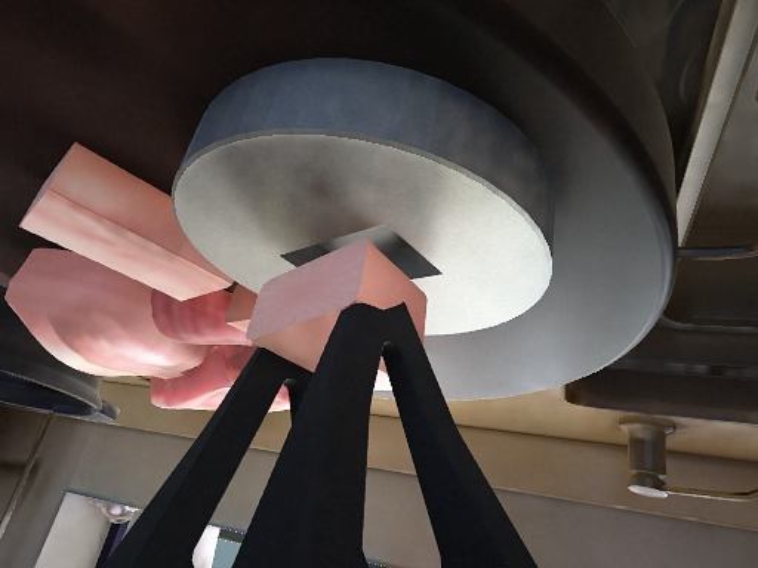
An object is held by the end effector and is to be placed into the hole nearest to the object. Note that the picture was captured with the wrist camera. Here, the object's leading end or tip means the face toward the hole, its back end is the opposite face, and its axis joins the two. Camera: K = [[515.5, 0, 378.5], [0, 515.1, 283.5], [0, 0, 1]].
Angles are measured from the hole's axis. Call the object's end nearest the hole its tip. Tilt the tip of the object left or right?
Right
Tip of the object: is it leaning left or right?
Left.
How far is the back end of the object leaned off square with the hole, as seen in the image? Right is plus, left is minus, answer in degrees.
2°
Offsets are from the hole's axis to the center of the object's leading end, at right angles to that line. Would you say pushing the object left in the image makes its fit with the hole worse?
Yes
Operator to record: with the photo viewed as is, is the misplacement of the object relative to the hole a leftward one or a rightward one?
Leftward
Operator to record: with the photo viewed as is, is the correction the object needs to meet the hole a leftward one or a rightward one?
Rightward
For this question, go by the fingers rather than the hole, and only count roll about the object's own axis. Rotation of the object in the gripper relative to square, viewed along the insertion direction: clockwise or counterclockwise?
Clockwise
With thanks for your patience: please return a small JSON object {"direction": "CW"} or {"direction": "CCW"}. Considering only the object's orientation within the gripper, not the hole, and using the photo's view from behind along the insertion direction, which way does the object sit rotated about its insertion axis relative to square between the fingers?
{"direction": "CW"}
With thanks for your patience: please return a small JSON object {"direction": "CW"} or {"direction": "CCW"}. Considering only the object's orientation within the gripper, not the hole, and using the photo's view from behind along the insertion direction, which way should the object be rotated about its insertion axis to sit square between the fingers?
{"direction": "CCW"}
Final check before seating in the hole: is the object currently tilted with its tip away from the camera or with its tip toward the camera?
It is tilted with its tip 10° away from the camera.
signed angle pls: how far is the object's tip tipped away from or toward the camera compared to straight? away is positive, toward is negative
+10°
